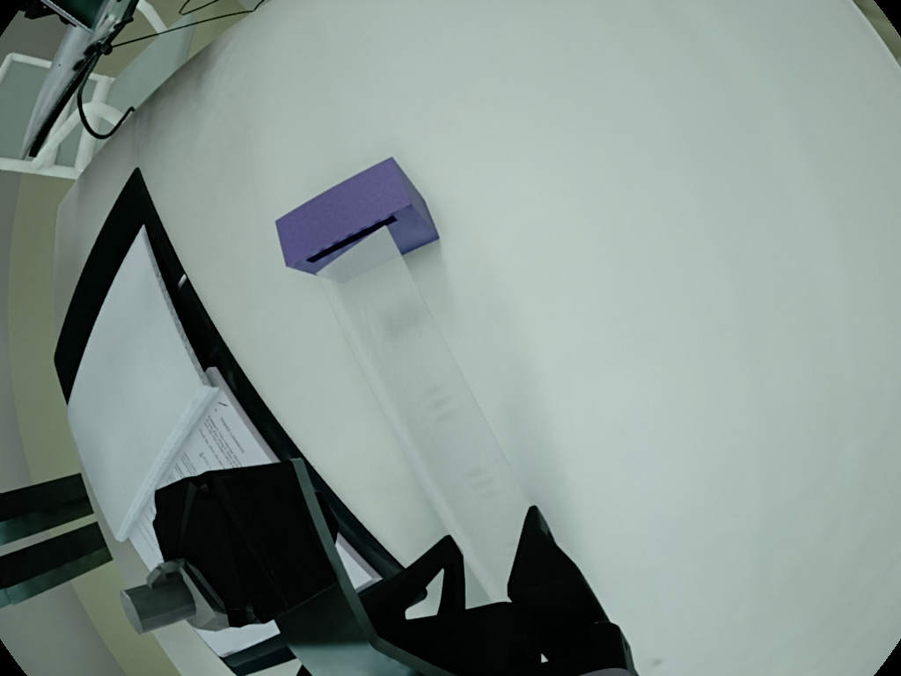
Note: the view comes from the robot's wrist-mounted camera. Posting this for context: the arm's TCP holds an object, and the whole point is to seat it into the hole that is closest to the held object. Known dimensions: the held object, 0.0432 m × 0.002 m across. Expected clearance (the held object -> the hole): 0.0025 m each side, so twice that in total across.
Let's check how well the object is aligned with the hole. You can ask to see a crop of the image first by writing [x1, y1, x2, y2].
[200, 170, 600, 570]
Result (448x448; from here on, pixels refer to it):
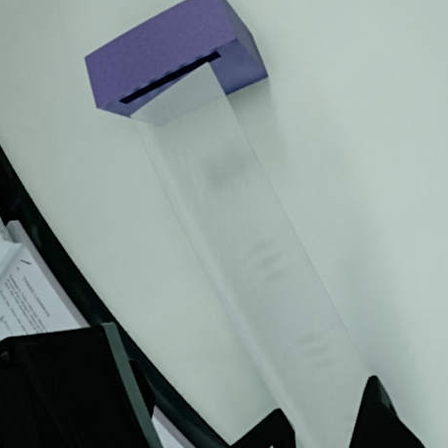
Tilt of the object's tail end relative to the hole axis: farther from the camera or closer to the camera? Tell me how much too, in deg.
Closer, 1°
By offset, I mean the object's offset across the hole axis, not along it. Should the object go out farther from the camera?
No
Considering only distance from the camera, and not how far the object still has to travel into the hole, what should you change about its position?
Move it closer to the camera
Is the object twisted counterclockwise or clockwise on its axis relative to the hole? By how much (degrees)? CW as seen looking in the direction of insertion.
Counterclockwise, 4°
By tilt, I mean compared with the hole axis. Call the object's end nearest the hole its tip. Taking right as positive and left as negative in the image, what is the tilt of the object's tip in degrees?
-7°
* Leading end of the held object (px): (167,90)
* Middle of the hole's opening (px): (168,78)
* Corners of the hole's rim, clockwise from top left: (118,101), (216,51), (221,56), (126,104)
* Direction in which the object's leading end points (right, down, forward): [-0.46, -0.89, 0.07]
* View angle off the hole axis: 67°
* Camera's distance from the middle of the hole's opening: 18.0 cm
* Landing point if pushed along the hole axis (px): (166,85)
